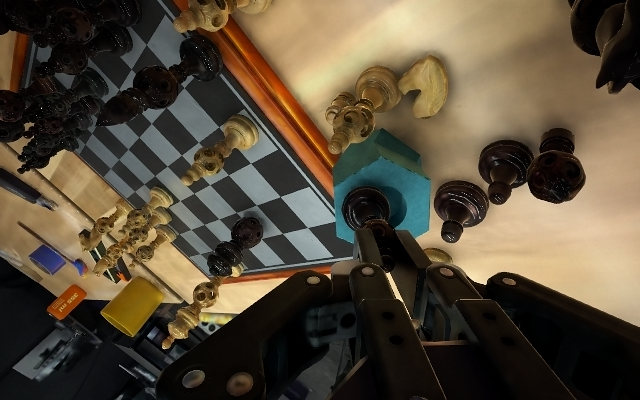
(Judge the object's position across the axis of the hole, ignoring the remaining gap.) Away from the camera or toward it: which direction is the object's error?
Toward the camera.
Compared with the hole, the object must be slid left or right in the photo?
Right
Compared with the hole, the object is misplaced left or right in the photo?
Left
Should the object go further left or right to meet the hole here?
right
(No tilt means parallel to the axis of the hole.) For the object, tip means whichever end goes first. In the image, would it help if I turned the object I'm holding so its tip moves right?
Yes
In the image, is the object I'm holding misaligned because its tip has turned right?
No
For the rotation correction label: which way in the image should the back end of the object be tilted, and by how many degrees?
Left, 2°
